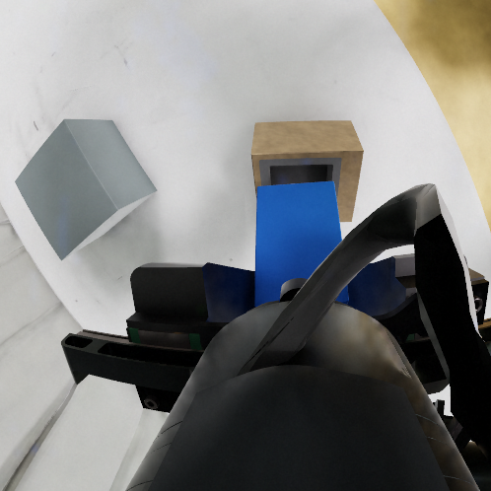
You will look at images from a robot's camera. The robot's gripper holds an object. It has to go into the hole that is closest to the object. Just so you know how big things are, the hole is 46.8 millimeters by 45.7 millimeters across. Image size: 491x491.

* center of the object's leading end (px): (297, 204)
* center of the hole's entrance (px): (300, 190)
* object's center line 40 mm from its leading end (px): (300, 263)
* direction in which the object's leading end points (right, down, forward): [-0.01, -0.83, 0.55]
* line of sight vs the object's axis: 57.5 degrees
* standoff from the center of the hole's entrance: 29.3 mm
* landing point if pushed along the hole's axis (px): (295, 176)
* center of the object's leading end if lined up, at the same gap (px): (302, 219)

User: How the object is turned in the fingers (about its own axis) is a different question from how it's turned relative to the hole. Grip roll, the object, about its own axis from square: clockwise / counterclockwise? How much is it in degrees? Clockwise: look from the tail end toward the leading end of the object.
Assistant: counterclockwise, 0.9 degrees

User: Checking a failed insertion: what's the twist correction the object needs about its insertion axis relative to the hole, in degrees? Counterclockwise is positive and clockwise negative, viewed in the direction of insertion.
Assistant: -3.6°

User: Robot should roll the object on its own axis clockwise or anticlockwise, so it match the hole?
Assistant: clockwise

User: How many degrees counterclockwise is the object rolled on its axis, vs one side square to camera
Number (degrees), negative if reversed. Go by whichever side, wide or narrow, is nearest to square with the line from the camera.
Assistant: 1.1

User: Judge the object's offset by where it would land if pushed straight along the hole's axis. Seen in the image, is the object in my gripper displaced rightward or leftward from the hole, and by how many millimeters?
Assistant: Leftward, 2.7 mm

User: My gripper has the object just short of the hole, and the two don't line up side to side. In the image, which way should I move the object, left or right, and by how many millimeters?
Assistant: Right, 2.7 mm

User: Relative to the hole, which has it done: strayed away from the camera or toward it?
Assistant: toward

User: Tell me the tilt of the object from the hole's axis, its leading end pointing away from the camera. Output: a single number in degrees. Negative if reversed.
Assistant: -13.8

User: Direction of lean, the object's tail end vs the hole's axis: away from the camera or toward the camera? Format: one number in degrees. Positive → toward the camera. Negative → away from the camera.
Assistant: -13.8
